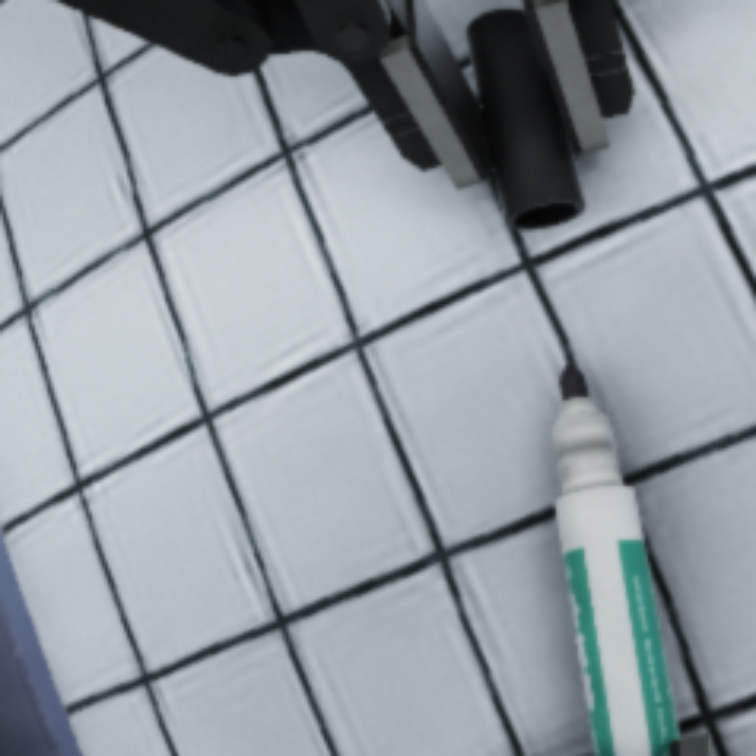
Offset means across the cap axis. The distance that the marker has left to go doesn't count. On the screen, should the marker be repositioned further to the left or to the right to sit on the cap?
It should be repositioned further to the right.
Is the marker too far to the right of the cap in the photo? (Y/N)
N
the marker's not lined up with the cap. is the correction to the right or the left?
to the right
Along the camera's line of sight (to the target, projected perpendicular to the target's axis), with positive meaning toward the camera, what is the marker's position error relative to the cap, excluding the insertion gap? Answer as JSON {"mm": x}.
{"mm": -4.9}
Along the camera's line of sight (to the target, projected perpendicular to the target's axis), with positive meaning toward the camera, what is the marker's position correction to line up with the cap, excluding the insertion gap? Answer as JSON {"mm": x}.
{"mm": 4.9}
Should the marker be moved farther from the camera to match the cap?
No
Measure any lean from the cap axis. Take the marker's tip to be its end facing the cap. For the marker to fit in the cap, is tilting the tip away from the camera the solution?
No
